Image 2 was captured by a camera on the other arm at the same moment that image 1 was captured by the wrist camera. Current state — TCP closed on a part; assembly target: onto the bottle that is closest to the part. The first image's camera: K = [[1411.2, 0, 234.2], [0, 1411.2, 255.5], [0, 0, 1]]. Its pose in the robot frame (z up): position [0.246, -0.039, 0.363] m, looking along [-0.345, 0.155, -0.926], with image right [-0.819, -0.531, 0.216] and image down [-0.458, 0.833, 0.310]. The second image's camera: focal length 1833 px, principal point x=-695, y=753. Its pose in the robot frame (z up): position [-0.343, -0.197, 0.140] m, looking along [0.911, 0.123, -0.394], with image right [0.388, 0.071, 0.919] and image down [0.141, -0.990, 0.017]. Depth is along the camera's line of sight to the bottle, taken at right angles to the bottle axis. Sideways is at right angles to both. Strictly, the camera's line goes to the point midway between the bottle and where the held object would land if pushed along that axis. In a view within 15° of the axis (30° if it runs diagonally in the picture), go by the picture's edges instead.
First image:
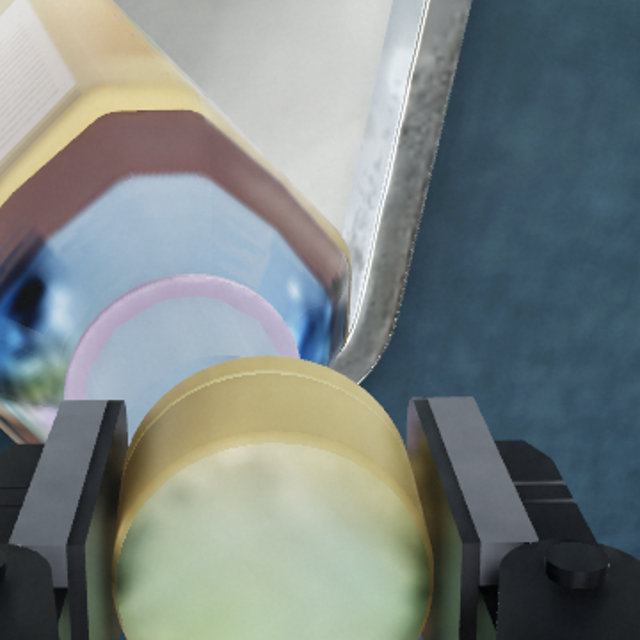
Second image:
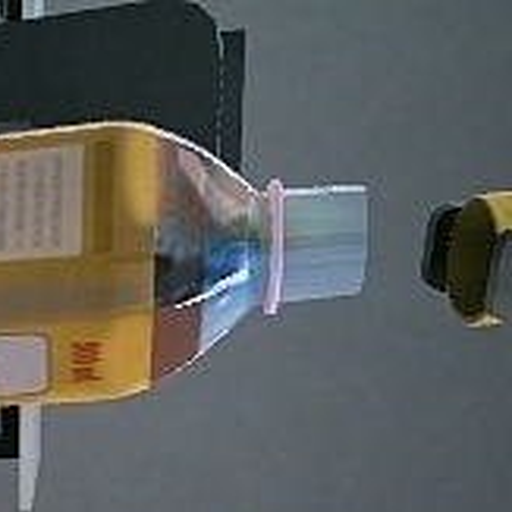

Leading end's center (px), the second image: x=472, y=261
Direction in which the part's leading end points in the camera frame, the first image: [0.00, -0.29, 0.96]
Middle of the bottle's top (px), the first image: x=215, y=453
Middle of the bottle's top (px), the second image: x=360, y=239
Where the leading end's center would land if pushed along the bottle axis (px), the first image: x=219, y=398
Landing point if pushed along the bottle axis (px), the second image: x=358, y=269
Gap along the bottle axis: 25.1 mm
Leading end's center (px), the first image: x=266, y=490
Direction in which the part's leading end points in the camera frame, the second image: [-0.98, 0.05, 0.19]
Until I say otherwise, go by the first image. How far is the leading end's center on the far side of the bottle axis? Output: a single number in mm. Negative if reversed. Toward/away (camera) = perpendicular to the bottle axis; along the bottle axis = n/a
-6.8
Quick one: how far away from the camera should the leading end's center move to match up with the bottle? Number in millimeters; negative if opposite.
6.8
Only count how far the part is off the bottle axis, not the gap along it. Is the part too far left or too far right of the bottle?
right
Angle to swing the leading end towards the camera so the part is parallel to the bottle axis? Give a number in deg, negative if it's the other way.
7
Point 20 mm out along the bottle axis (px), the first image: x=251, y=529
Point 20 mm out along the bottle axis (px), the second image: x=451, y=231
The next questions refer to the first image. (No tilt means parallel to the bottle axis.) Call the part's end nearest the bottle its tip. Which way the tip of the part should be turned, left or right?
It should be turned to the left.
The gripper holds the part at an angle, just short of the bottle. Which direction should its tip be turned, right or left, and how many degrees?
Left, 11 degrees
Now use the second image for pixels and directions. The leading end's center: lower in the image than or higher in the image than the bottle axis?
Lower
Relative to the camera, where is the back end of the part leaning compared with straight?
Away from the camera
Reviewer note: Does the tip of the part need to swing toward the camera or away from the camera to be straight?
The tip needs to swing 13° away from the camera.
